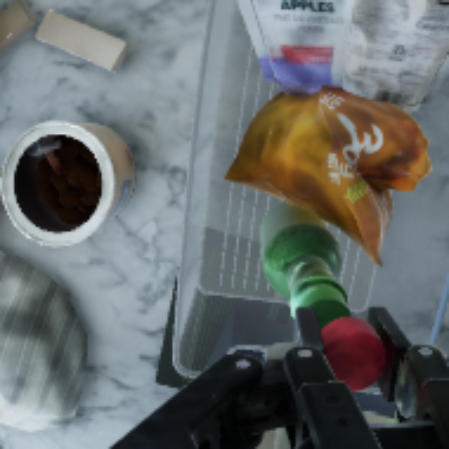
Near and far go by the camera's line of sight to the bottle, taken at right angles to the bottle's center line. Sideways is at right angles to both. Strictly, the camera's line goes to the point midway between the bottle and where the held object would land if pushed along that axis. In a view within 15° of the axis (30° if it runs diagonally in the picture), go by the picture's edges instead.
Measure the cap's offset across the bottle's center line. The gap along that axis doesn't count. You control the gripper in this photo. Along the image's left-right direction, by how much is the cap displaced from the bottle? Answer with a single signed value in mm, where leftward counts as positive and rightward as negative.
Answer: -4 mm

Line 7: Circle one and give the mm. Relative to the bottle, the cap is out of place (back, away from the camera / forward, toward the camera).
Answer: Back, away from the camera, 2 mm

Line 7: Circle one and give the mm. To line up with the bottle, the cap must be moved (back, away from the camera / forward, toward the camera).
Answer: Forward, toward the camera, 2 mm
